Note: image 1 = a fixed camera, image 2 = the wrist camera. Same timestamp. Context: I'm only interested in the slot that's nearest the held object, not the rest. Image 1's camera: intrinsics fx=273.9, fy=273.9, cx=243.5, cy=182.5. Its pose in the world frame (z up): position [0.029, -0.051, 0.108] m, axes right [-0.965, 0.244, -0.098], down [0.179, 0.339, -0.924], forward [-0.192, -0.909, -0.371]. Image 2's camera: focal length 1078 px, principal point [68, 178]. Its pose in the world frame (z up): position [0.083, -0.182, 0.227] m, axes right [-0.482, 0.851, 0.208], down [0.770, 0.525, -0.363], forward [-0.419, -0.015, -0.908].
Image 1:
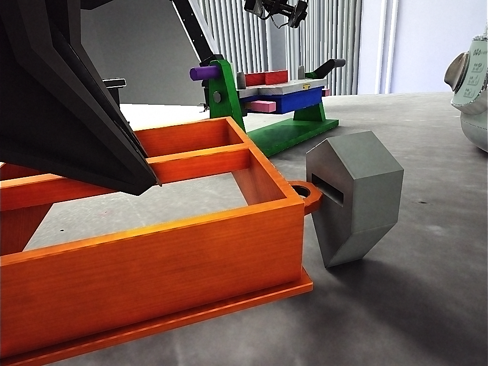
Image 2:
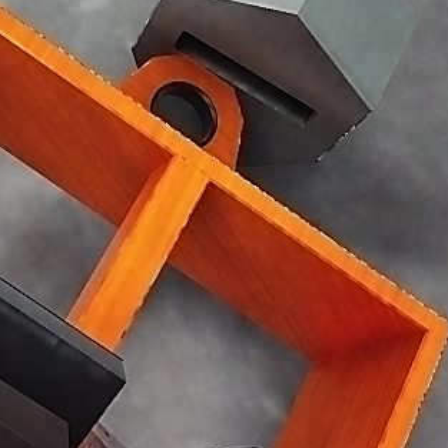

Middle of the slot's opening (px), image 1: [325, 188]
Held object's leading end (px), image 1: [317, 192]
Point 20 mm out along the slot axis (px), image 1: [288, 196]
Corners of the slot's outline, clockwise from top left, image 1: [311, 172], [343, 193], [343, 207], [311, 184]
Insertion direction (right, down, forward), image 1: [0.96, -0.18, 0.19]
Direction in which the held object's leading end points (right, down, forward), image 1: [0.96, -0.18, 0.19]
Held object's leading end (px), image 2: [204, 76]
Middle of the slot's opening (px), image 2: [244, 79]
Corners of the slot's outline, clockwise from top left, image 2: [183, 29], [319, 112], [304, 127], [172, 47]
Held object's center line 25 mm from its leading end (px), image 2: [147, 171]
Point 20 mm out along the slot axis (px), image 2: [200, 156]
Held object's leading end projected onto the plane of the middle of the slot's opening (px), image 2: [206, 71]
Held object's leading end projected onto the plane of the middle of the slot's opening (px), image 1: [319, 192]
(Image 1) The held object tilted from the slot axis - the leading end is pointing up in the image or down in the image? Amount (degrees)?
0°
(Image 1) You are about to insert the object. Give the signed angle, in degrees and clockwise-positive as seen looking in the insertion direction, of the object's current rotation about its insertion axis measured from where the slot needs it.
+7°
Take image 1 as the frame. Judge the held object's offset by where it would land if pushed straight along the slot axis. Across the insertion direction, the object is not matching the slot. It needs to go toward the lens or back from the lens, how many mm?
Toward the lens, 8 mm.
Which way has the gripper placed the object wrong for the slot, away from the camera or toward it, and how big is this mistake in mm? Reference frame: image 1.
Away from the camera, 8 mm.
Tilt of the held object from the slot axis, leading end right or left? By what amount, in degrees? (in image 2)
0°
